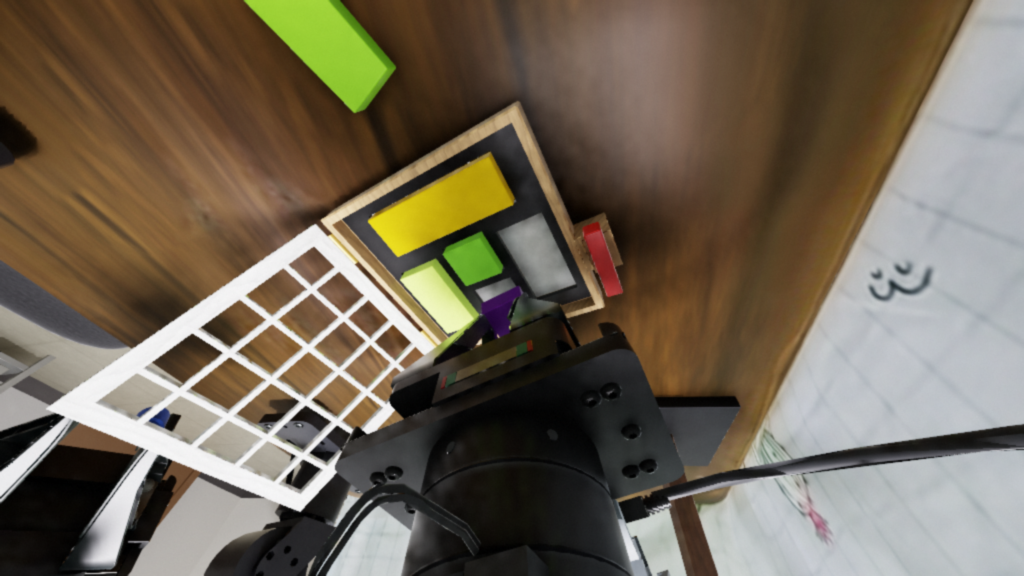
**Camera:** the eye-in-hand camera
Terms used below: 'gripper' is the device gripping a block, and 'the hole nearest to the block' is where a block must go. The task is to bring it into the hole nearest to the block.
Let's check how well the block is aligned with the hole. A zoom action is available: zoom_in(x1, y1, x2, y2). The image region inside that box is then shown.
zoom_in(440, 210, 580, 350)
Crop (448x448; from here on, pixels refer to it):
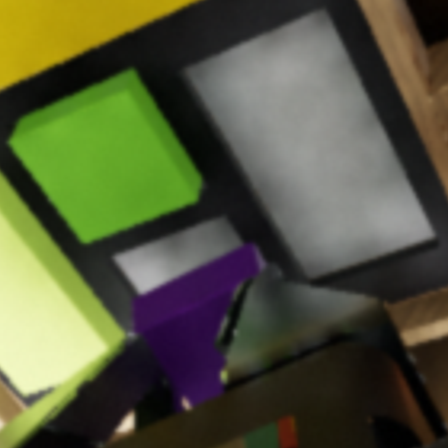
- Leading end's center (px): (222, 314)
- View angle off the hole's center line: 41°
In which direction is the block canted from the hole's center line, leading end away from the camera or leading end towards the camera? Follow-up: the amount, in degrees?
Away, 3°
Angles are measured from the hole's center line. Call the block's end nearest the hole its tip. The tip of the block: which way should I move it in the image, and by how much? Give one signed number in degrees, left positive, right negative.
-11°
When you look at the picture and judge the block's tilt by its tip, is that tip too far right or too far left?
The tip is too far left.
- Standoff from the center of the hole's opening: 14.8 mm
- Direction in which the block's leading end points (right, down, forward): [-0.11, -0.59, 0.80]
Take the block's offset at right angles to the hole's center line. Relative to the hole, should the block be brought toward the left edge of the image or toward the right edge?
It should be brought toward the left edge.
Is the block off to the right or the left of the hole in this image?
The right
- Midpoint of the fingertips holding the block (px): (221, 332)
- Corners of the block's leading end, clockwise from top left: (129, 298), (252, 239), (309, 329), (195, 381)
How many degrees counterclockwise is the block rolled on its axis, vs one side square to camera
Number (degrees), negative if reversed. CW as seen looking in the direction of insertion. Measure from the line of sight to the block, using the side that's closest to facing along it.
21
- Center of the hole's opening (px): (196, 286)
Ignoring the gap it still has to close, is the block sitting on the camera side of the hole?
Yes
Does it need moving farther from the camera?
Yes.
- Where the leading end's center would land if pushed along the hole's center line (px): (228, 267)
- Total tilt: 11°
